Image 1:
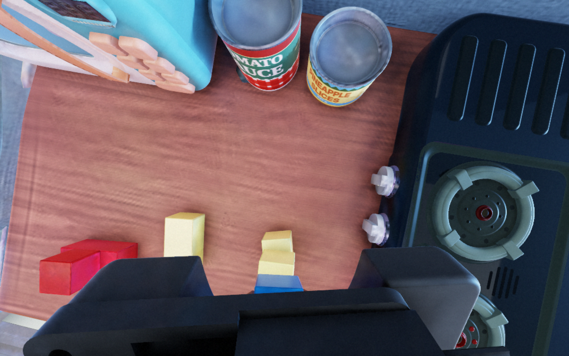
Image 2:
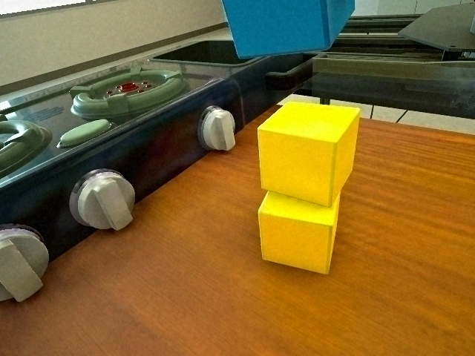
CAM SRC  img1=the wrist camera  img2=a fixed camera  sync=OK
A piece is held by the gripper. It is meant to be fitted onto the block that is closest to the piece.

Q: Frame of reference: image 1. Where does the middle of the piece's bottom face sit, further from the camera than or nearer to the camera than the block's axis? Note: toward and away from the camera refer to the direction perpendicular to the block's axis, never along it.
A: nearer

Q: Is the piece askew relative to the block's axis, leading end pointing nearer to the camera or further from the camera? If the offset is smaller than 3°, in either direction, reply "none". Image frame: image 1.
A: further

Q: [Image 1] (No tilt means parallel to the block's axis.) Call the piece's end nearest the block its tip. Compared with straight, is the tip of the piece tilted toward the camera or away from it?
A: The tip is tilted 12° away from the camera.

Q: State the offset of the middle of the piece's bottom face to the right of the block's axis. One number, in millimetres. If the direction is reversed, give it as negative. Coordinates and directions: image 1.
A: 3.3

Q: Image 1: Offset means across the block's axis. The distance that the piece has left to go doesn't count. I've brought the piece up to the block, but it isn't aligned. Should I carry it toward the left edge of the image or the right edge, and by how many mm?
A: The left edge, 3.3 mm
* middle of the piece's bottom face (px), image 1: (276, 295)
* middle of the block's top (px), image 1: (275, 279)
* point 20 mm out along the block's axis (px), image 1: (272, 292)
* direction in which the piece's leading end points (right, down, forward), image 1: [-0.06, 0.17, 0.98]
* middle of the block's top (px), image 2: (309, 117)
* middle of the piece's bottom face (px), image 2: (296, 35)
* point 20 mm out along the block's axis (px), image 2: (310, 62)
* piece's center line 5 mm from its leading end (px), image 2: (293, 18)
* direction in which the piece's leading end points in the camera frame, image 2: [0.30, 0.70, 0.65]
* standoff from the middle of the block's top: 29.2 mm
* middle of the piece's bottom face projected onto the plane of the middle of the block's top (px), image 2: (296, 120)
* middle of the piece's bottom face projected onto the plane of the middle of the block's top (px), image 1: (279, 276)

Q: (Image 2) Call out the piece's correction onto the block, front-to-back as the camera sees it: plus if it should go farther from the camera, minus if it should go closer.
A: +1.9 mm
